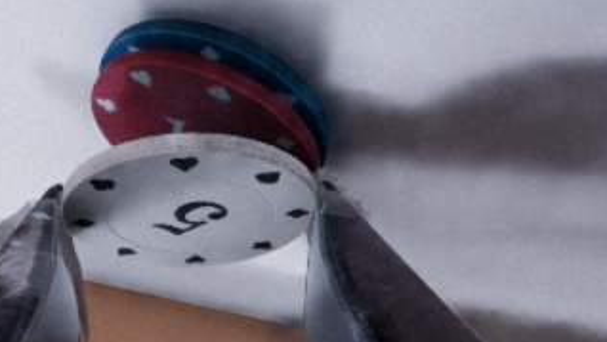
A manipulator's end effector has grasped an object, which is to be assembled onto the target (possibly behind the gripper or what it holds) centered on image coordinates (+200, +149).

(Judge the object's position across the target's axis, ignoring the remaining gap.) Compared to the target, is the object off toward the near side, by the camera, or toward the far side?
Toward the near side, 1.2 mm.

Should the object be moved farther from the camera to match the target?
Yes

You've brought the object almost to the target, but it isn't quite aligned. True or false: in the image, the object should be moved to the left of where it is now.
True

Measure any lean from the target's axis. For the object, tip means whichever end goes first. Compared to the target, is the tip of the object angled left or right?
Left.

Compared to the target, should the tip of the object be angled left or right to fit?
Right.
